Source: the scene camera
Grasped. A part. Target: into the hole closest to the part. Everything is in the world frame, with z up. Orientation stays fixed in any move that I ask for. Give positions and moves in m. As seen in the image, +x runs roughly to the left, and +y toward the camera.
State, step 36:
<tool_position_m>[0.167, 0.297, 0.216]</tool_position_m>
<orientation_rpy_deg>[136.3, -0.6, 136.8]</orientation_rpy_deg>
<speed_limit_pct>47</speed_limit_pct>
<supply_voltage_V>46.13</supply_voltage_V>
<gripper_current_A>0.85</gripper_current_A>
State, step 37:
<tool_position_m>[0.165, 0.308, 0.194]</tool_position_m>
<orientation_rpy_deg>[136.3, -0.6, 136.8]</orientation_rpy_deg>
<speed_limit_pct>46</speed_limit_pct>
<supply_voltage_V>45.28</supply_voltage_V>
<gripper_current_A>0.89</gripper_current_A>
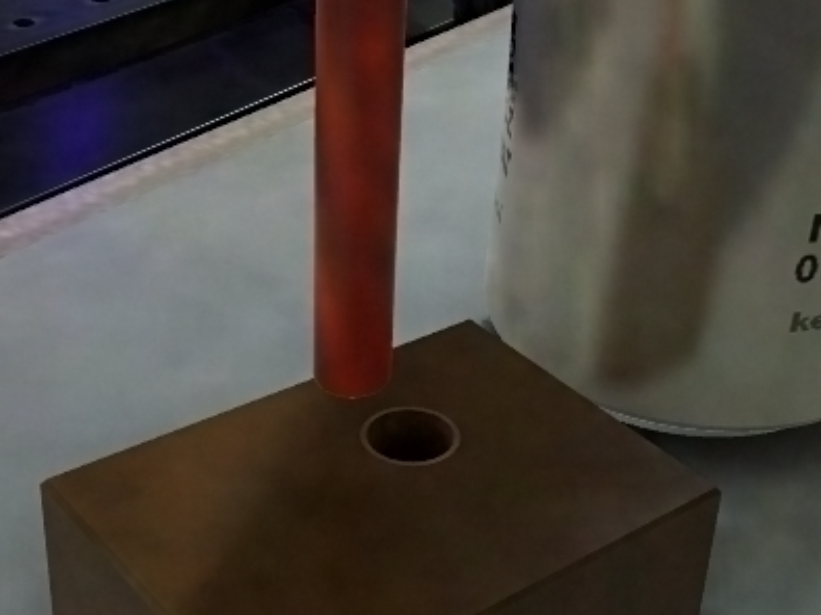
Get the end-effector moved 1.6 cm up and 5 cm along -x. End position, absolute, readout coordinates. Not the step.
[0.115, 0.308, 0.210]
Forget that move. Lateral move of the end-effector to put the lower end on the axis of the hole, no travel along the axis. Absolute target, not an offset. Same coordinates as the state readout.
[0.158, 0.306, 0.194]
